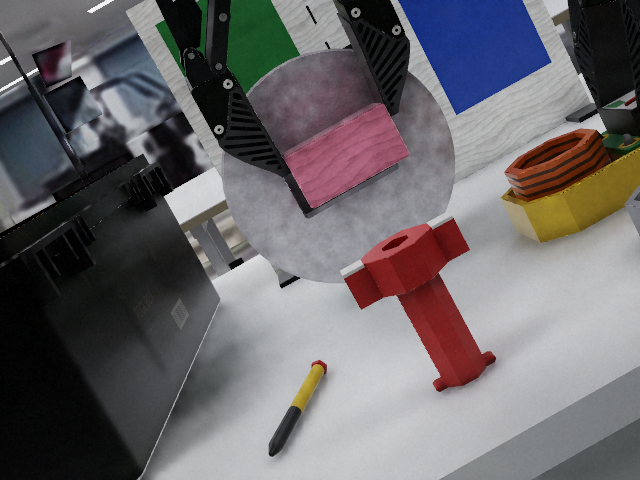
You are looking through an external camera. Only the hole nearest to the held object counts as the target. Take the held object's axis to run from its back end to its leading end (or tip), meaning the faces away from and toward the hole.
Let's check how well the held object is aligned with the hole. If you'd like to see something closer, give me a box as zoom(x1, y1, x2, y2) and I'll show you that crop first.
zoom(220, 20, 440, 240)
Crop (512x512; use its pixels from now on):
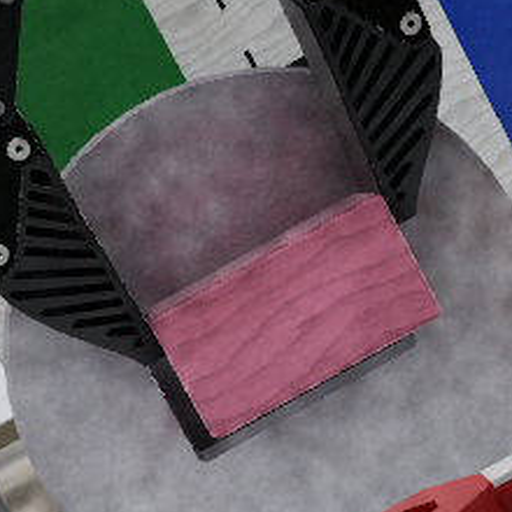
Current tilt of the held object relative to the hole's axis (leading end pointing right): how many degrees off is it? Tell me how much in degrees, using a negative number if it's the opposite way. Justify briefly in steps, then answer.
Leading end at [281, 308]
30 mm back along its center line: [295, 316]
If it were straight, that would be at [294, 317]
The difference has a component of 0.5 px right
At about 4.07 px/mm, that's 0.5 / 4.07 = 0.1 mm
Its back end leans asin(0.1 / 30) = 0° that way
Answer: 0
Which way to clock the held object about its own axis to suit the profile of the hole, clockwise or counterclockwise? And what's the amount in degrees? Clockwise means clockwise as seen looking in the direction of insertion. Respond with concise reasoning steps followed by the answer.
Across its leading end, its midline runs from [173, 368] to [390, 248]
Matched to the hole, that would run from [174, 368] to [389, 248]
So it's rolled about 0°
Answer: 0°
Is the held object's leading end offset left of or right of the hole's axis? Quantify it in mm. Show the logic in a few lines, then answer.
Leading end at [281, 308], hole at [278, 346]
Gap along the axis ≈ 3.3 mm
Pushed straight in, it lands at [280, 307]
Its miss has a component of 2.0 px right
Scale that way ≈ 3.81 px/mm
Offset = 2.0 / 3.81 = 0.5 mm
Answer: Right, 0.5 mm
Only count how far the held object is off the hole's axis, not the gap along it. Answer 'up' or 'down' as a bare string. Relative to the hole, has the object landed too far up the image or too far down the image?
up
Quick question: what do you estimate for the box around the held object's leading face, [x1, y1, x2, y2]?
[141, 190, 420, 425]
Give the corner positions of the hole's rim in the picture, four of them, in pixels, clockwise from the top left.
[136, 348], [356, 225], [419, 344], [201, 465]
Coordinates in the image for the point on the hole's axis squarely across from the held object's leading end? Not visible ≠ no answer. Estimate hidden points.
[279, 347]
